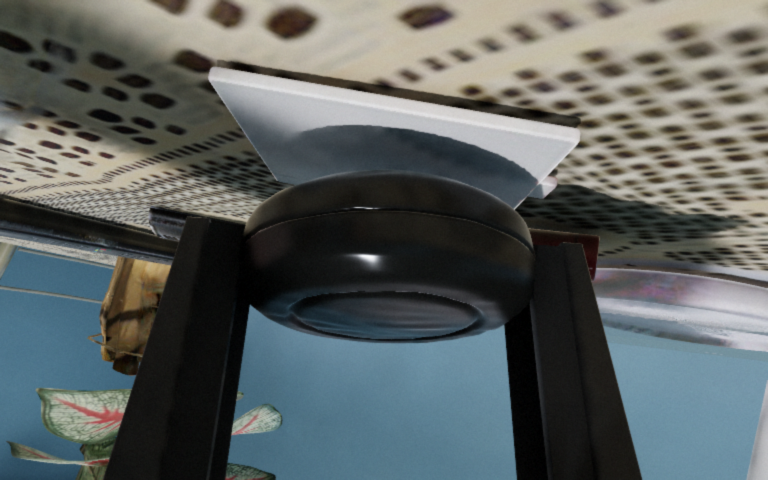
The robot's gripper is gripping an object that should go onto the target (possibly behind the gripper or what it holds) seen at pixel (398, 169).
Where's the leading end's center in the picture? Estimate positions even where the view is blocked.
[387, 219]
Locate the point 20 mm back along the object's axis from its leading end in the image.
[385, 304]
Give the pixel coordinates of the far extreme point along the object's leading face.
[383, 258]
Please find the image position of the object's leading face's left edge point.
[271, 213]
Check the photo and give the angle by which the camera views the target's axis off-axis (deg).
73°
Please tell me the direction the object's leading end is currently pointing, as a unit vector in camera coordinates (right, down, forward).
[0.03, -0.93, 0.37]
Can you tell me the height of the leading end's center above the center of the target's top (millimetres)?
12.4 mm
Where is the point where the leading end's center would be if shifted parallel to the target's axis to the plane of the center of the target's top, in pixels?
[397, 167]
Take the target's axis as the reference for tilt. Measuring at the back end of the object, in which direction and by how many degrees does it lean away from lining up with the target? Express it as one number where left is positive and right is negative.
-8°
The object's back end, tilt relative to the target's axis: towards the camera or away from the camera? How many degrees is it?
towards, 12°
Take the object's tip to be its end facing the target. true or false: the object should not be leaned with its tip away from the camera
true
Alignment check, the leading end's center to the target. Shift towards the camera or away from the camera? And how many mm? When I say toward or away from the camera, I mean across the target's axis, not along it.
away, 0.8 mm
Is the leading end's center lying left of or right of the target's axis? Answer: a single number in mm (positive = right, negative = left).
-0.3
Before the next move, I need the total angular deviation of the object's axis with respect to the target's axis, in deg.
15°
